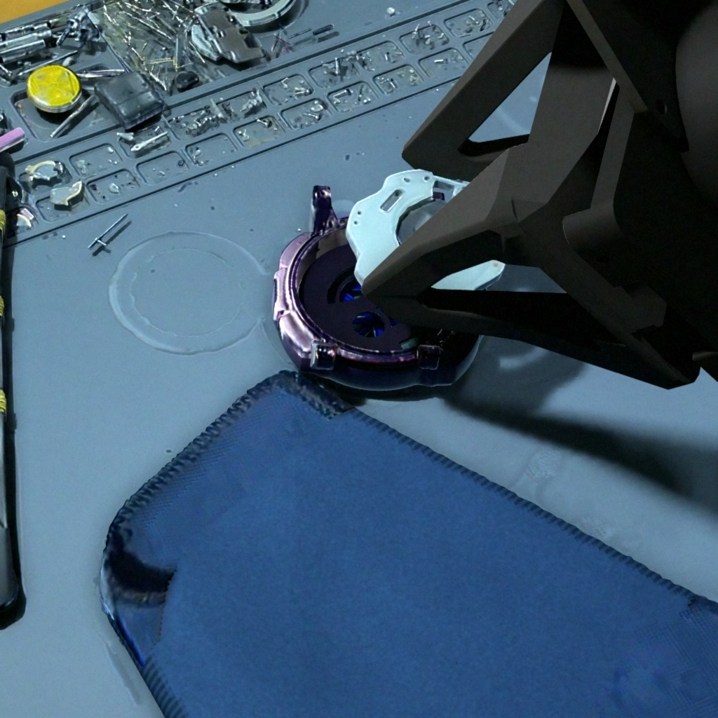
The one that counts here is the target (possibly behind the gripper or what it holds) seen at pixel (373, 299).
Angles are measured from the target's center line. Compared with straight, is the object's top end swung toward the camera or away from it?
The top end is swung toward the camera.
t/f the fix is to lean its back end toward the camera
false
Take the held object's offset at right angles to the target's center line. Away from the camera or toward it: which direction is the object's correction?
Away from the camera.
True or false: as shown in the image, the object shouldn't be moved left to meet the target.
False
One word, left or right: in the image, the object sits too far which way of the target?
right
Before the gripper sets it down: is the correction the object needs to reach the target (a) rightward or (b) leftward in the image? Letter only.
b
